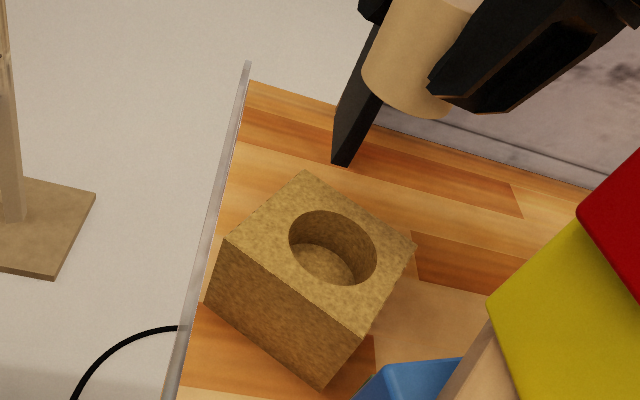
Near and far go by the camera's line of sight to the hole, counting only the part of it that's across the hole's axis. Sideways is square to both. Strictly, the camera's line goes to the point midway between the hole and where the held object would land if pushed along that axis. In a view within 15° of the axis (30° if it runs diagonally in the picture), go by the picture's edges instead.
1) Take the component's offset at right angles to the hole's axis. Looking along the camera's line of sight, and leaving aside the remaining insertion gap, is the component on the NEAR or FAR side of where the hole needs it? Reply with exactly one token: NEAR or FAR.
FAR
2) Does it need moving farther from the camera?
No.
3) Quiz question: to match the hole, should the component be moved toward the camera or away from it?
Toward it
